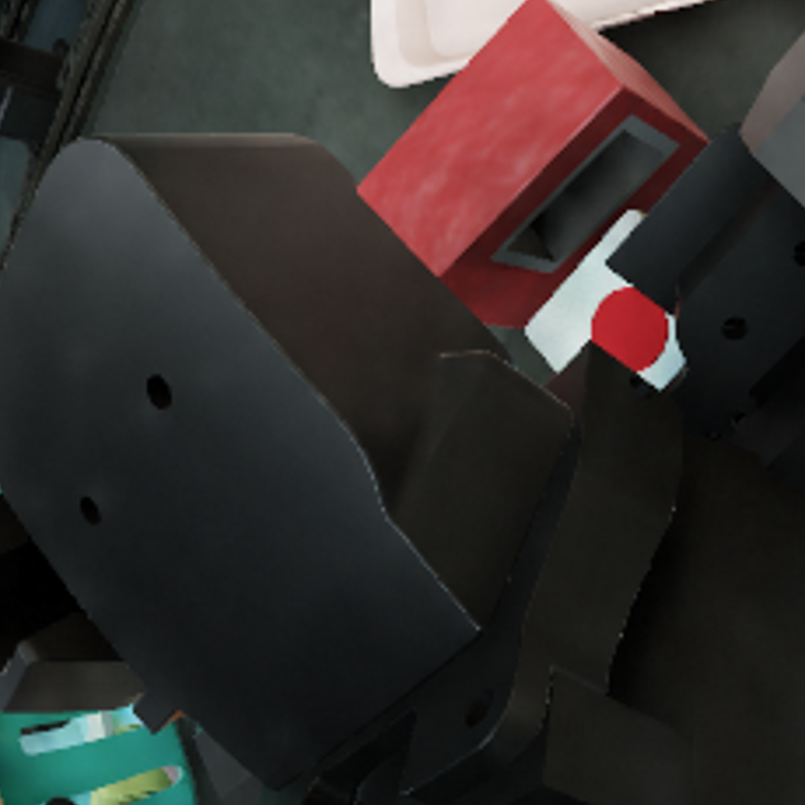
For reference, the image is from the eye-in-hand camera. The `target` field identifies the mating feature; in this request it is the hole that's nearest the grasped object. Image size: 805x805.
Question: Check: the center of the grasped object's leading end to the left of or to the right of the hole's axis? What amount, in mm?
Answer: 8.5 mm left
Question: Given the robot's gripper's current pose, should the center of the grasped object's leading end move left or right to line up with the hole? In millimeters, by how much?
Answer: 8.5 mm right
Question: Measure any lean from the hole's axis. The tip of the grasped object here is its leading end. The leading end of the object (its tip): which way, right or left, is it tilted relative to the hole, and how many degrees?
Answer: Left, 5°
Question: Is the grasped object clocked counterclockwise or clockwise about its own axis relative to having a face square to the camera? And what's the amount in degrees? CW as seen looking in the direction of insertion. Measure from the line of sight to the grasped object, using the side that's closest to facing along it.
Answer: 16° counterclockwise
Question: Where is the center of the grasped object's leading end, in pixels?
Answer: (597, 274)
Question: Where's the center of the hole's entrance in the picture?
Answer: (587, 200)
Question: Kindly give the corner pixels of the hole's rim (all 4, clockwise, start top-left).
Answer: (622, 129), (666, 154), (557, 262), (504, 249)
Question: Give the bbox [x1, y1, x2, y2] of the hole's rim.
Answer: [504, 129, 666, 262]
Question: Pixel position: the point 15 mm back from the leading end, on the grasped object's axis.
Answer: (639, 319)
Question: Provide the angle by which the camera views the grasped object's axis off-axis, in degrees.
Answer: 67
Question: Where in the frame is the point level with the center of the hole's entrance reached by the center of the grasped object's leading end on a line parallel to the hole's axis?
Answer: (559, 222)
